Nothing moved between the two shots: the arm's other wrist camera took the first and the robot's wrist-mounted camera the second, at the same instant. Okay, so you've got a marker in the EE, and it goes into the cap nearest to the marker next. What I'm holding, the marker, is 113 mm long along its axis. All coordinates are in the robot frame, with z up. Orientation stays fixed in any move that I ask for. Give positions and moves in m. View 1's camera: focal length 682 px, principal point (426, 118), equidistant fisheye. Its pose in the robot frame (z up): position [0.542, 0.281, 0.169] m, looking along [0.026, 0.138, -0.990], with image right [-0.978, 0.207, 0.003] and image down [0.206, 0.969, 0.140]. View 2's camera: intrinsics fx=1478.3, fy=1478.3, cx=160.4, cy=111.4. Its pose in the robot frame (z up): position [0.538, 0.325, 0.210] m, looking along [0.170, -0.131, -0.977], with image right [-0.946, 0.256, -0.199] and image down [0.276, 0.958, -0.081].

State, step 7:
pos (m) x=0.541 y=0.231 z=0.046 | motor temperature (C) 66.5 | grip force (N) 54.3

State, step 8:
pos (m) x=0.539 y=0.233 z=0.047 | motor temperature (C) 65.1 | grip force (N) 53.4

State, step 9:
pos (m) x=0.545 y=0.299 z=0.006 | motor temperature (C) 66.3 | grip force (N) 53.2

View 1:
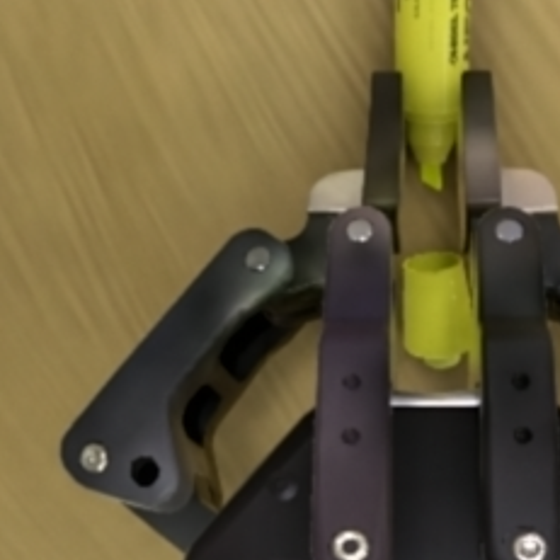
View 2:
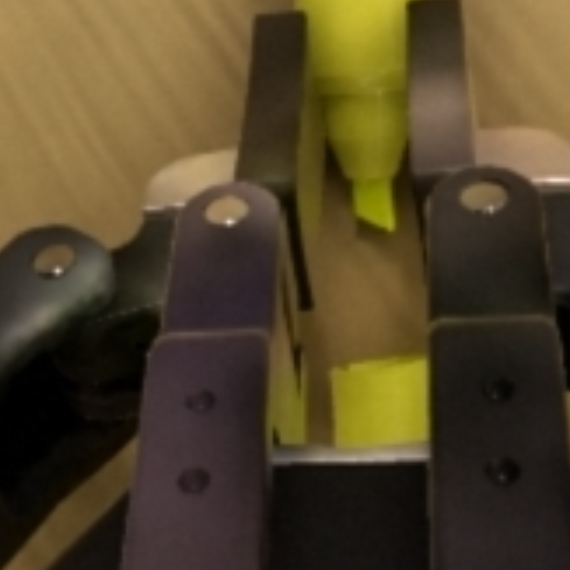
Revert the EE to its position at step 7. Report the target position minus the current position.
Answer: x=-0.004 y=-0.068 z=0.040
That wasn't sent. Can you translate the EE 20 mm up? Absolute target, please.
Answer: x=0.545 y=0.299 z=0.026
